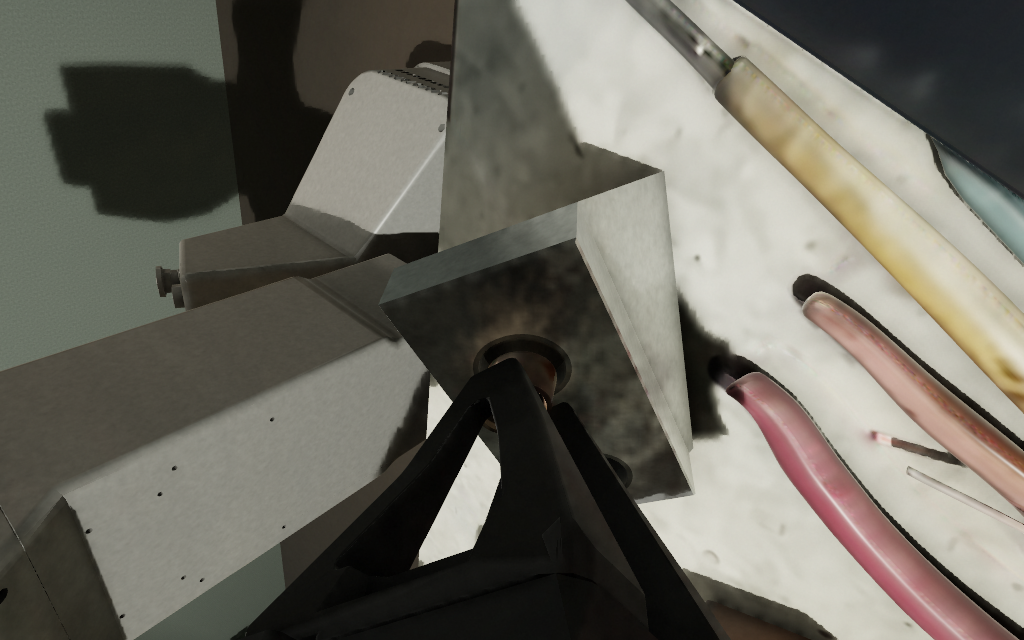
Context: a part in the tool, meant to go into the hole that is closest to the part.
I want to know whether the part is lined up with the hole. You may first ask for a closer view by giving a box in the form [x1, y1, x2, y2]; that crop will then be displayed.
[420, 300, 590, 470]
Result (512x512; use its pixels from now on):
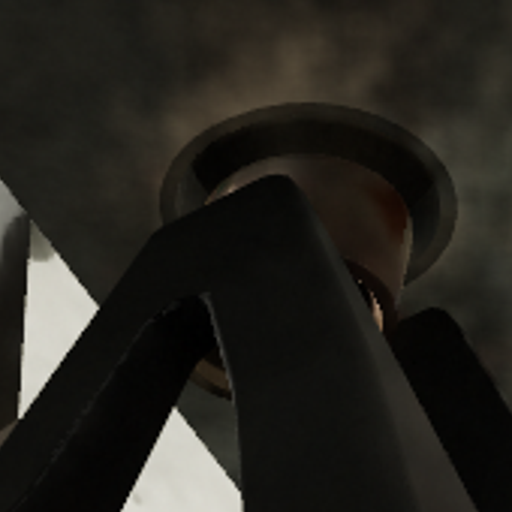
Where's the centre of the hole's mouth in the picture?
(306, 210)
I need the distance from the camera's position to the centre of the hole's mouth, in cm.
16.1 cm
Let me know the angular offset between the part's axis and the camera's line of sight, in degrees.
46
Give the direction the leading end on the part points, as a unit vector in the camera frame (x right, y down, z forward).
[0.09, -0.64, 0.76]
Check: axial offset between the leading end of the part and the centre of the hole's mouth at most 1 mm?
yes
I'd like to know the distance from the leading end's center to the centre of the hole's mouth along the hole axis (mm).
0.6
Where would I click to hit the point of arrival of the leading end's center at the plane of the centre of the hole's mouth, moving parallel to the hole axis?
(305, 222)
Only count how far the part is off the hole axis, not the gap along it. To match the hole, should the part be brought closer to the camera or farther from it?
Closer
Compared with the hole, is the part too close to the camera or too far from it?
Too far
